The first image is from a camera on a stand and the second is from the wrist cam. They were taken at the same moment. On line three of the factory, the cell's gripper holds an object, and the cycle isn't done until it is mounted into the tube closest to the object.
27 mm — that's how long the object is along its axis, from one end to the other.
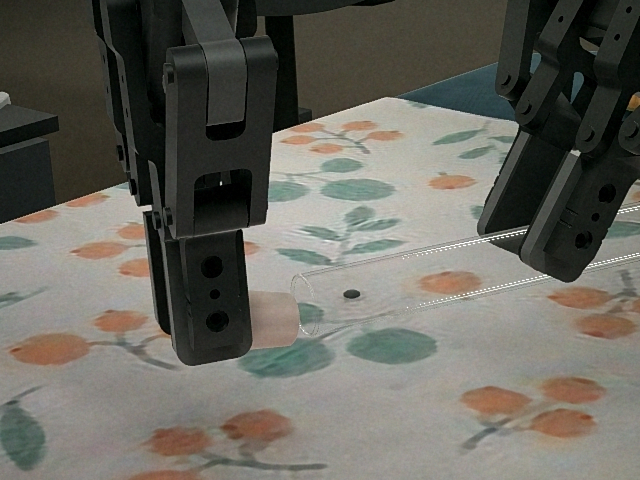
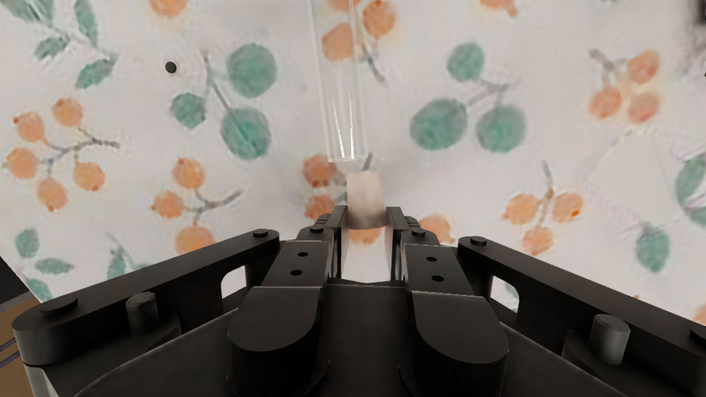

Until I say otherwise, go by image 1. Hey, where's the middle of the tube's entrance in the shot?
[302, 305]

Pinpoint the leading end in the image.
[289, 319]

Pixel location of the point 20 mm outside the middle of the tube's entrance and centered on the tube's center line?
[241, 319]

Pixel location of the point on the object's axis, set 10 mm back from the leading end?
[258, 319]

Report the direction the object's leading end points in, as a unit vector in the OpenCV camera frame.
[0.90, 0.01, 0.43]

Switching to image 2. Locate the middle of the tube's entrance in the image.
[348, 159]

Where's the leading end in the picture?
[362, 172]

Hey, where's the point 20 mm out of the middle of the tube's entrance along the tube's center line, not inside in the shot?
[352, 199]

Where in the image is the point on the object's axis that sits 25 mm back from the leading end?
[367, 223]

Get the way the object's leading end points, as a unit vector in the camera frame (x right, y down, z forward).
[-0.10, -1.00, -0.01]

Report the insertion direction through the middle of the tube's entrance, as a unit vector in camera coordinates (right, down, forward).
[-0.11, -0.97, -0.21]

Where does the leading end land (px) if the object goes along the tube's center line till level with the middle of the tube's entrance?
[360, 157]

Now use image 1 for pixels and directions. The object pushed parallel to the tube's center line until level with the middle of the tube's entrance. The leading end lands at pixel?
[311, 314]

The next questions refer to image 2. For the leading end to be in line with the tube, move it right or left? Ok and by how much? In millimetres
Left, 6.2 mm

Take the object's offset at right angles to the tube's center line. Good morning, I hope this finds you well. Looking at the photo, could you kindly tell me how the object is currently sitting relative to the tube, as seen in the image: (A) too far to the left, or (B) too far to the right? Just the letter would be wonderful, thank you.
B

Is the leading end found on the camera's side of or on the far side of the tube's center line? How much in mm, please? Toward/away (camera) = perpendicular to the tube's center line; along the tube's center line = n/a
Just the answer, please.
Far side, 0.3 mm

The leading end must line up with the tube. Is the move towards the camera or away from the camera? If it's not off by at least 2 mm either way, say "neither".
neither

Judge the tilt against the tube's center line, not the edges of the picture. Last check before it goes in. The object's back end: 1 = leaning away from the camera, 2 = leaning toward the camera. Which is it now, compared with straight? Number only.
2

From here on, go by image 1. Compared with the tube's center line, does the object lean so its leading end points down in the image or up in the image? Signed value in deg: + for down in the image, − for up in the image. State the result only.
+11

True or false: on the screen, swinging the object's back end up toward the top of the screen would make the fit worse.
True

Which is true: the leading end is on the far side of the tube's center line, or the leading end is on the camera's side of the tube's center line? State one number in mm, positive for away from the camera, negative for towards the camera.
-5.5

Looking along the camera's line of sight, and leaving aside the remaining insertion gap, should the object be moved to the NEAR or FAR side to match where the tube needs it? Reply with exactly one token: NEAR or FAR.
FAR
